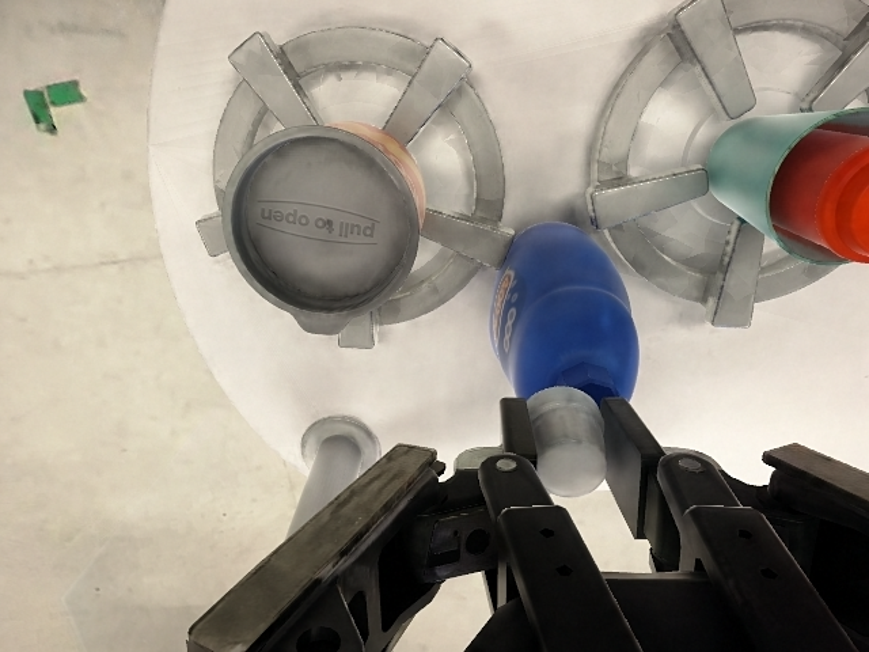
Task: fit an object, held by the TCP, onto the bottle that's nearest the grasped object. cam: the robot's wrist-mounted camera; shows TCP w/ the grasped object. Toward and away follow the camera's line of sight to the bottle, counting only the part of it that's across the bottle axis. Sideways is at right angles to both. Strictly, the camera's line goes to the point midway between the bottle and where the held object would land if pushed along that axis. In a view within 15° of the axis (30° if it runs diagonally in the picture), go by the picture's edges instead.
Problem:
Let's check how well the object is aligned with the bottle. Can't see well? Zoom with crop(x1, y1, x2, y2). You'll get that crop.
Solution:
crop(400, 310, 660, 570)
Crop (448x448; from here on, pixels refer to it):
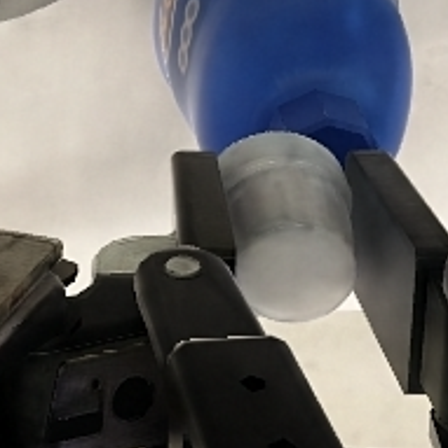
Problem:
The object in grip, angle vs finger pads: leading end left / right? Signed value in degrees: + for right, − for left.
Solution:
1
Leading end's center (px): [273, 192]
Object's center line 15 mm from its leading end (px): [287, 243]
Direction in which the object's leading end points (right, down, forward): [0.05, -0.38, 0.92]
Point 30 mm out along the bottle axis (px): [369, 269]
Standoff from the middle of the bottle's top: 5.0 mm
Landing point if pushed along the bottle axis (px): [269, 177]
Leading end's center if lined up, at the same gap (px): [334, 181]
